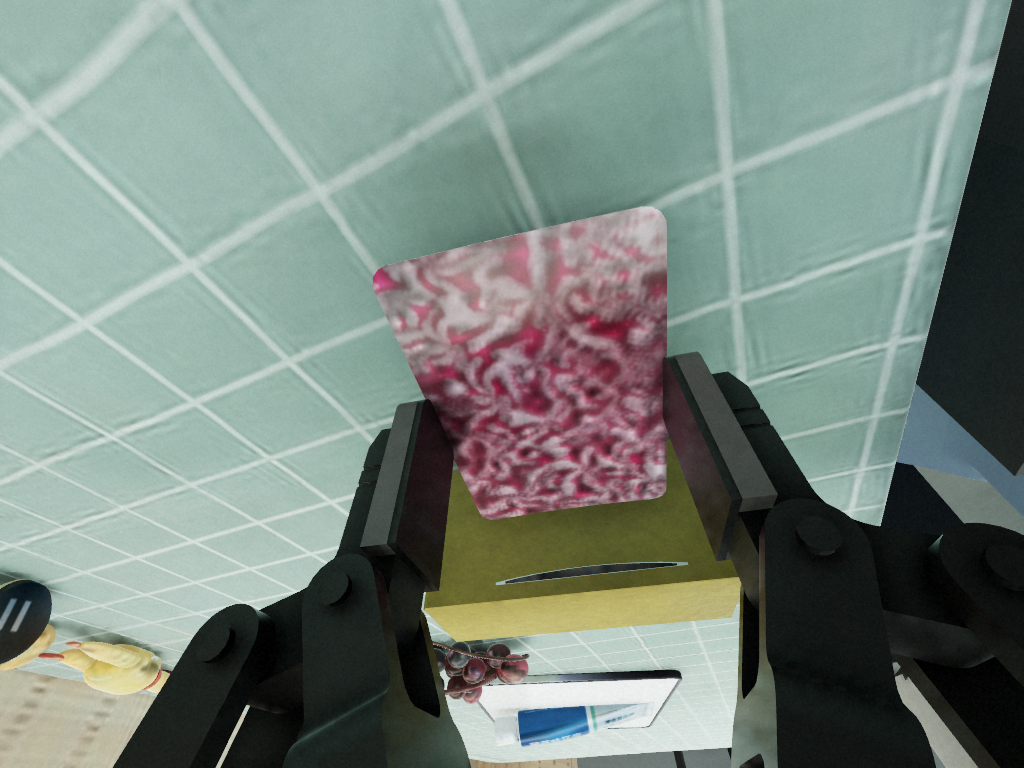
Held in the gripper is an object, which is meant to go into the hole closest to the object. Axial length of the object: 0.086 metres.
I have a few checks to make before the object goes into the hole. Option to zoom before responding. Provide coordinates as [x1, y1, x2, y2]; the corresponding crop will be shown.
[250, 160, 790, 700]
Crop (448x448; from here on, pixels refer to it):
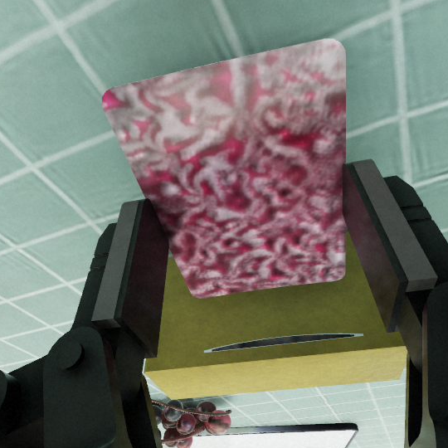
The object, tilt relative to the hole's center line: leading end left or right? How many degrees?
0 degrees
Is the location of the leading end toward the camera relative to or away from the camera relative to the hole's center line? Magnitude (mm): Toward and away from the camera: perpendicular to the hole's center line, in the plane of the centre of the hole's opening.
away, 7.6 mm
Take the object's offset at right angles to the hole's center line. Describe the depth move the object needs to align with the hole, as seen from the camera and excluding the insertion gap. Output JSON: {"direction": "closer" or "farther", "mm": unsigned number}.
{"direction": "closer", "mm": 7.6}
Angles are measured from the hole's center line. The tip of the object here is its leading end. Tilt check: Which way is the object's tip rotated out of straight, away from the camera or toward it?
The tip is rotated 4° toward the camera.
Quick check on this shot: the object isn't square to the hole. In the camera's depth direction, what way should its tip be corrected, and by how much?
Away from the camera, 4°
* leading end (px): (267, 289)
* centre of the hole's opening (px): (280, 340)
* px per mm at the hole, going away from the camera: 2.5
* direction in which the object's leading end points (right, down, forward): [0.22, 0.76, 0.61]
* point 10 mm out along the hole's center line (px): (278, 330)
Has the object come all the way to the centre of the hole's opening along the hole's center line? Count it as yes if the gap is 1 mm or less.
no
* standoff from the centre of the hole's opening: 28.5 mm
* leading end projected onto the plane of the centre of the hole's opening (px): (275, 323)
